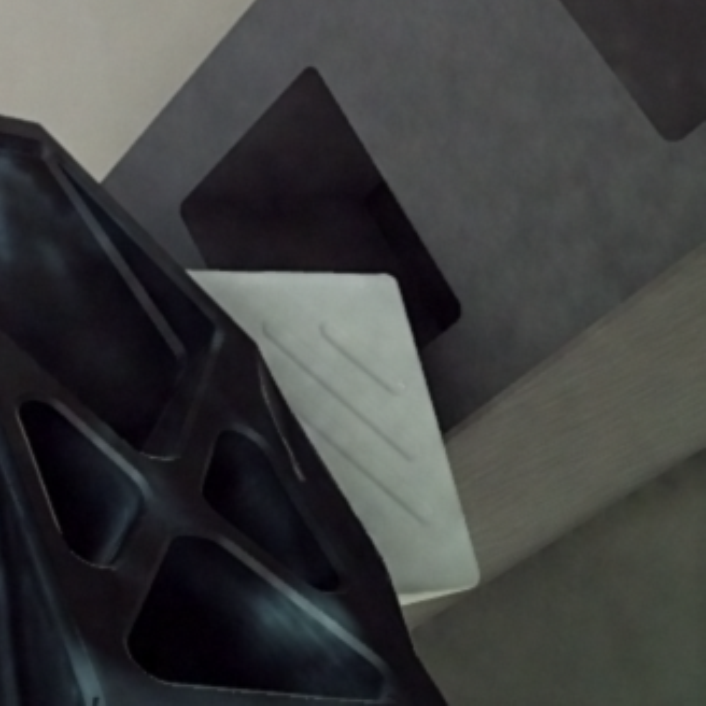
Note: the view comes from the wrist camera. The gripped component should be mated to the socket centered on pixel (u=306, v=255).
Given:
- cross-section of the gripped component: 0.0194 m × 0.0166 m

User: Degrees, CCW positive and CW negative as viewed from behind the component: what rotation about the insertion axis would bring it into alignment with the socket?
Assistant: 13.2°
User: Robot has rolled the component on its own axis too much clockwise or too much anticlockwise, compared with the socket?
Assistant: clockwise
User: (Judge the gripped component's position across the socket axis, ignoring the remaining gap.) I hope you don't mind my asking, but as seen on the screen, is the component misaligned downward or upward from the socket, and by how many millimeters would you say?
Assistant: Downward, 13.6 mm
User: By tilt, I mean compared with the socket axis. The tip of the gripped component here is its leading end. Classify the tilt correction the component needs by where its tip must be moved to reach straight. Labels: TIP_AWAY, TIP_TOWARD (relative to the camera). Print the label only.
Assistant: TIP_AWAY
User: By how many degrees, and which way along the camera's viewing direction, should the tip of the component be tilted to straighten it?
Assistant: 5.7° away from the camera
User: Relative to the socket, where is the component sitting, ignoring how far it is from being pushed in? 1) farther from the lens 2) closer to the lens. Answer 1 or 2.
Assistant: 2
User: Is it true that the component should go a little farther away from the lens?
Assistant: Yes
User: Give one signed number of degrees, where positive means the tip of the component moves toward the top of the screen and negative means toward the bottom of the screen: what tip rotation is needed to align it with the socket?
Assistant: 4.8
